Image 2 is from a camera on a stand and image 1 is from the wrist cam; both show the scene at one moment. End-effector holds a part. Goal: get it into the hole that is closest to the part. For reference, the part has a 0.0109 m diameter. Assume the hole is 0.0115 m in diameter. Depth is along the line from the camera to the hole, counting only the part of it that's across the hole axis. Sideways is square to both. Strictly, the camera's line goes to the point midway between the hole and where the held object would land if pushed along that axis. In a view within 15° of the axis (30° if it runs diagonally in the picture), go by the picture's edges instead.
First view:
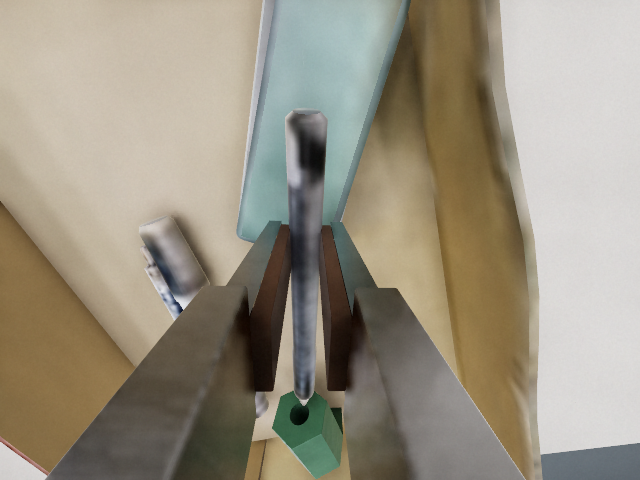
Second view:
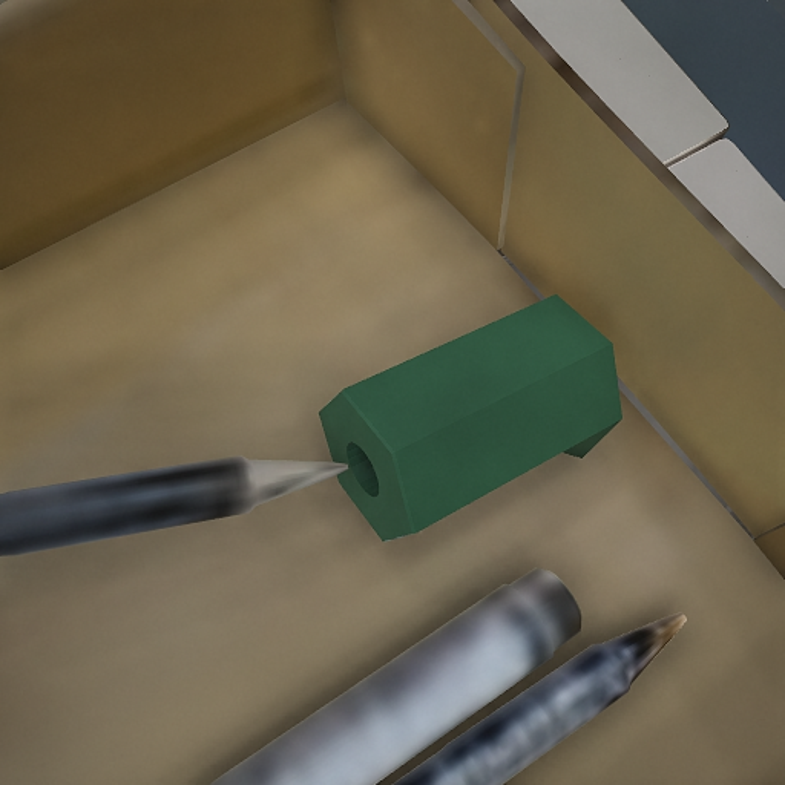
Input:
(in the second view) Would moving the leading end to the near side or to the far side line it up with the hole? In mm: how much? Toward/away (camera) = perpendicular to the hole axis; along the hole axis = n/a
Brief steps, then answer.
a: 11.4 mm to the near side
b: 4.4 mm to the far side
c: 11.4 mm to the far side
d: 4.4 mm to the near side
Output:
The second view: leading end at [347, 466], hole at [362, 469]
The first view: leading end at [303, 405], hole at [299, 413]
Let g be the gap along the axis, d the offset away from the second view's camera, and s the offset downward in the second view
s ≈ -1.9 mm
In the second view it looks 2.4 mm out along the axis: 0.94 g + 0.34 d = 2.4
In the first view it looks 4.6 mm across the axis (right is positive): 0.75 d - 0.67 s = 4.6
Solving: g = 0.9 mm, d = 4.4 mm
Answer: d

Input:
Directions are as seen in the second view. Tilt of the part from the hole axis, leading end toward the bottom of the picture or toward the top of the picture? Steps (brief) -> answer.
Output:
Leading end at [347, 466]
50 mm back along its center line: [77, 512]
If it were straight, that would be at [99, 588]
The difference has a component of 78.6 px toward the top of the picture
At about 5.77 px/mm, that's 78.6 / 5.77 = 13.6 mm
Its tail end leans asin(13.6 / 50) = 16° that way, so its leading end points toward the bottom of the picture
Answer: down

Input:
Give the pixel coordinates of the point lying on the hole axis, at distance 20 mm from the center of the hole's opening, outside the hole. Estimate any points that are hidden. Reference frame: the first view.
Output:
[289, 397]

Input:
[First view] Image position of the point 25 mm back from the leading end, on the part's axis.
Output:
[304, 385]

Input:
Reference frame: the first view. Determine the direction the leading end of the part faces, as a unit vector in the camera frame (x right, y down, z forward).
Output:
[-0.04, 0.79, 0.61]

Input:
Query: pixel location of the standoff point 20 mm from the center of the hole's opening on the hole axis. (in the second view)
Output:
[270, 516]

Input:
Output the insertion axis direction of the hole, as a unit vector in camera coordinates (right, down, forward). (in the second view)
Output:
[0.83, -0.38, 0.41]

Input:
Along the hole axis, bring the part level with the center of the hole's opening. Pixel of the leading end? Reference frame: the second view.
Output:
[351, 464]

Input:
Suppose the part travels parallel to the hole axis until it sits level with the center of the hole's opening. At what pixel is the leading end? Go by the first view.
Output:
[304, 405]
